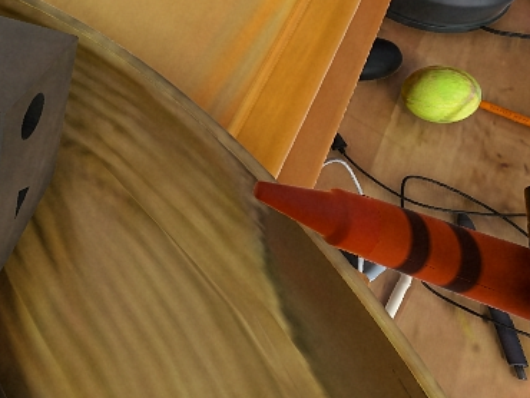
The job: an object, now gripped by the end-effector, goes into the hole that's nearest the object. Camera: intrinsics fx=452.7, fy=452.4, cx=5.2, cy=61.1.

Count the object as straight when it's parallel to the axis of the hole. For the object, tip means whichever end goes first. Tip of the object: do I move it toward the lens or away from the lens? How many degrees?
Toward the lens, 5.4°
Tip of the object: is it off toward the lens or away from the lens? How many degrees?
Away from the lens, 5.4°
